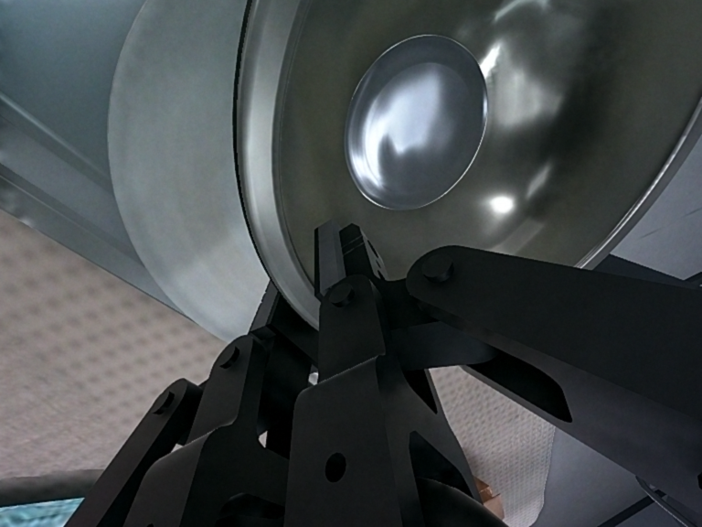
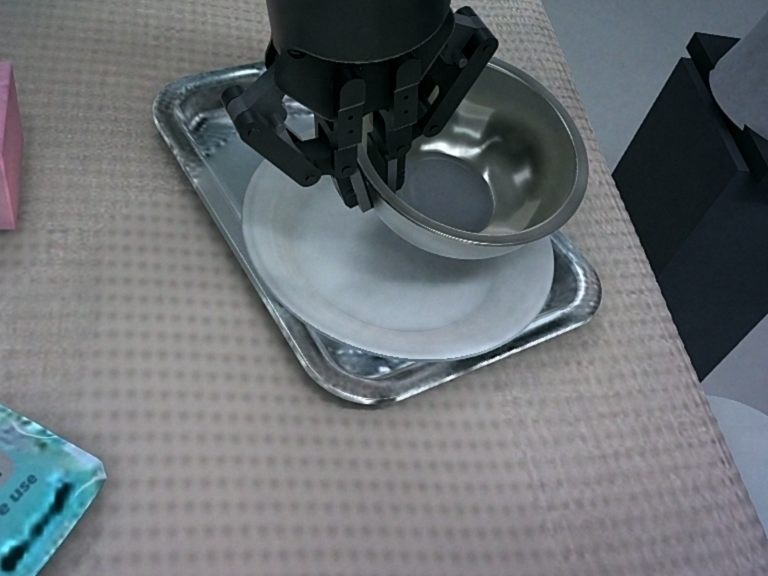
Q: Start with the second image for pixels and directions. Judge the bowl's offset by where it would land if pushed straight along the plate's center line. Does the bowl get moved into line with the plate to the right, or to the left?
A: left

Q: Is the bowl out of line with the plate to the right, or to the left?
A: right

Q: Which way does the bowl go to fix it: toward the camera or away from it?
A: Toward the camera, 30 mm.

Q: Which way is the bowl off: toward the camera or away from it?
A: Away from the camera, 30 mm.

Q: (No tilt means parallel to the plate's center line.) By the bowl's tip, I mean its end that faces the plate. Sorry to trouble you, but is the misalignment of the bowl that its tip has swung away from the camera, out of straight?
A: Yes

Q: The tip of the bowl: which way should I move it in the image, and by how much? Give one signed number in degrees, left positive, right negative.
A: -3.1°

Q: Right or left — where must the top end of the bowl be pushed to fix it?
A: It must be pushed to the left.
